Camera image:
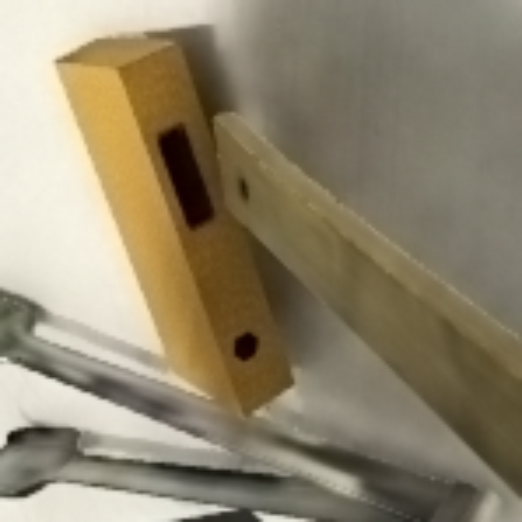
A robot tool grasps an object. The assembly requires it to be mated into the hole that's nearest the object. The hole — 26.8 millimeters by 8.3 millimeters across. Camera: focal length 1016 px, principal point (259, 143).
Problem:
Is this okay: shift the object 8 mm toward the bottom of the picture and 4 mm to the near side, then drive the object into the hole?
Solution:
No. Tilt the object's rear end 11° toward the top of the picture and 10° to the far side, pivoting on its leading end. Turn it 9° counterclockwise, as seen from its rear end. Then make that move, and push it straight in.
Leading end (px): (229, 159)
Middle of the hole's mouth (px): (186, 177)
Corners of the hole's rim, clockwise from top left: (156, 138), (183, 125), (214, 215), (189, 229)
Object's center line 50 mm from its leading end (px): (301, 222)
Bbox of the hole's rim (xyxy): [156, 125, 214, 229]
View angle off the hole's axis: 29°
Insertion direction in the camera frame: [-0.53, -0.11, 0.84]
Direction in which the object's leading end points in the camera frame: [-0.33, -0.25, 0.91]
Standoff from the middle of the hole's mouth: 12 mm
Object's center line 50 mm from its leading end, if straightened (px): (347, 189)
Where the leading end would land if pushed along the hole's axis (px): (205, 153)
